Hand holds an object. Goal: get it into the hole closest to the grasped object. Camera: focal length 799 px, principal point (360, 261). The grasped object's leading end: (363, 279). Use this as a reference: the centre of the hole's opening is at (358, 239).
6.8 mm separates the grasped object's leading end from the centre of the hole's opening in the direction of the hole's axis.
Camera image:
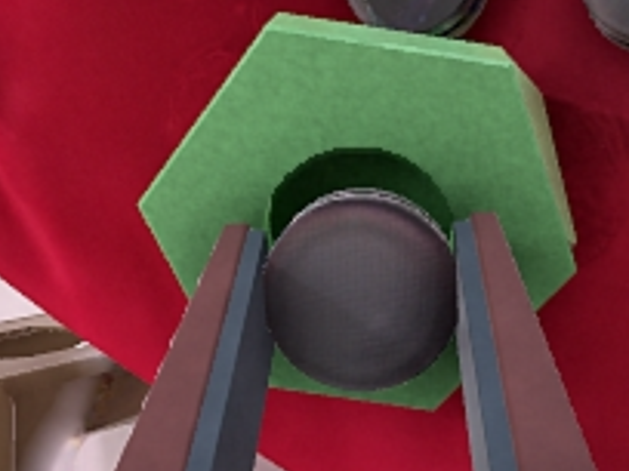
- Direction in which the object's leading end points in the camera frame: [0.04, -0.21, 0.98]
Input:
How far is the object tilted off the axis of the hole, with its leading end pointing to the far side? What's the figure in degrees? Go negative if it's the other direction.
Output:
+13
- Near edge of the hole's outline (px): (367, 146)
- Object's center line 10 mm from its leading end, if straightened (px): (361, 306)
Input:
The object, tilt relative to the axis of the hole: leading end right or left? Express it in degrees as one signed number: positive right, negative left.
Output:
+1
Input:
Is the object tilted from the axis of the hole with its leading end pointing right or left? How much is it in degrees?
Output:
Right, 1 deg
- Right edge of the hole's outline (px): (454, 248)
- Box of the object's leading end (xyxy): [271, 188, 455, 367]
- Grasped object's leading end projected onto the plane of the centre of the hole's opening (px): (365, 263)
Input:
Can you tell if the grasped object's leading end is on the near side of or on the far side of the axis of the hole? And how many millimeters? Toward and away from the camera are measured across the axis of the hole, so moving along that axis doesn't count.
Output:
Far side, 4.9 mm
